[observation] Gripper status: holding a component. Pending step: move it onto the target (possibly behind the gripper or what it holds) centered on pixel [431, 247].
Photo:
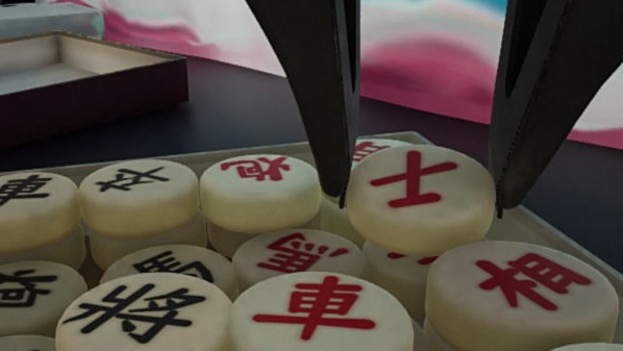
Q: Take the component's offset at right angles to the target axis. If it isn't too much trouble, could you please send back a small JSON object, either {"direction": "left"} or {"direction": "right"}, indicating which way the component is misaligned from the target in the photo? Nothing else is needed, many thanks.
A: {"direction": "left"}
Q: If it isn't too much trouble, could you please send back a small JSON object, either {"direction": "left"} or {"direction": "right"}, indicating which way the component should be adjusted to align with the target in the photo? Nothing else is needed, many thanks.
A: {"direction": "right"}
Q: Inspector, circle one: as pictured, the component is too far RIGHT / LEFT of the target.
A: Left
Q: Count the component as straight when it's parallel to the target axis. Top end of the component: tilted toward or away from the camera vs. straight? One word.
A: toward
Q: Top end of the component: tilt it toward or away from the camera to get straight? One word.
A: away
